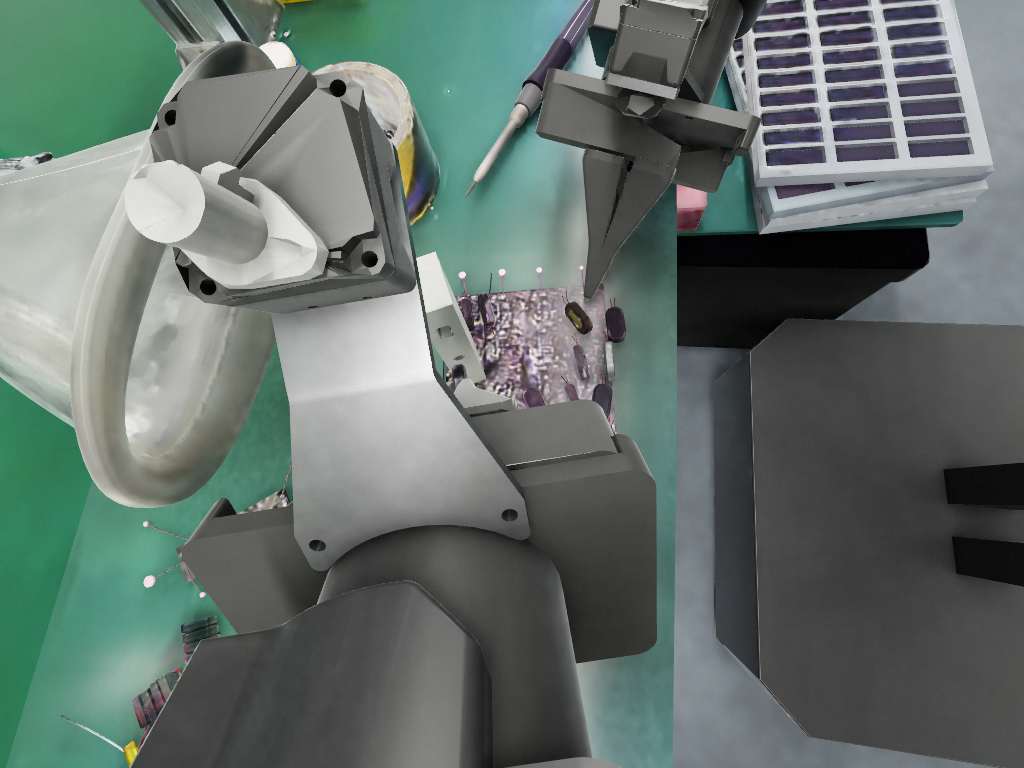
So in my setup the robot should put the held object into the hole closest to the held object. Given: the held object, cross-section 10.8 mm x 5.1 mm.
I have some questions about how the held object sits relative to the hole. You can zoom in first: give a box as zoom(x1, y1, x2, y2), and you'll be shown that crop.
zoom(400, 310, 500, 410)
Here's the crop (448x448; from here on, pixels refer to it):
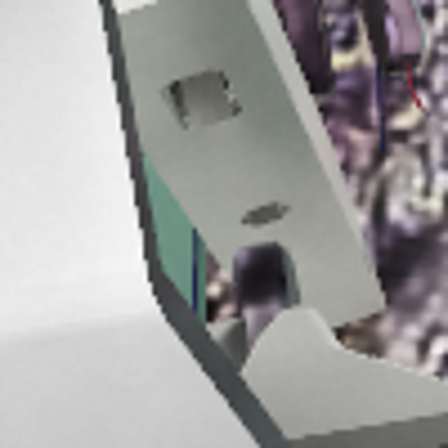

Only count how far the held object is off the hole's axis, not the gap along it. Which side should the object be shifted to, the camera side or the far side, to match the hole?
The camera side, 8 mm.

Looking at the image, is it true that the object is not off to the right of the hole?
No

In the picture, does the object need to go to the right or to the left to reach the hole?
It needs to go to the left.

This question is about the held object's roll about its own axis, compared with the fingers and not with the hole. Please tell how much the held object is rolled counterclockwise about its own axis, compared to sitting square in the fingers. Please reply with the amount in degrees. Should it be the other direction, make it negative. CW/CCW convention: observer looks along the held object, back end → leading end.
0

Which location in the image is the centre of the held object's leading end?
(262,247)

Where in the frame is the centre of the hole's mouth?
(201,101)

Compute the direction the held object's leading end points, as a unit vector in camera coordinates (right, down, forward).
[-0.15, -0.95, 0.27]

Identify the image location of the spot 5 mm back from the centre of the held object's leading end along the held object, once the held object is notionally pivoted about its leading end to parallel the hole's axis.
(277,292)

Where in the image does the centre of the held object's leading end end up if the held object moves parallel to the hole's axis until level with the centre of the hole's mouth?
(224,129)
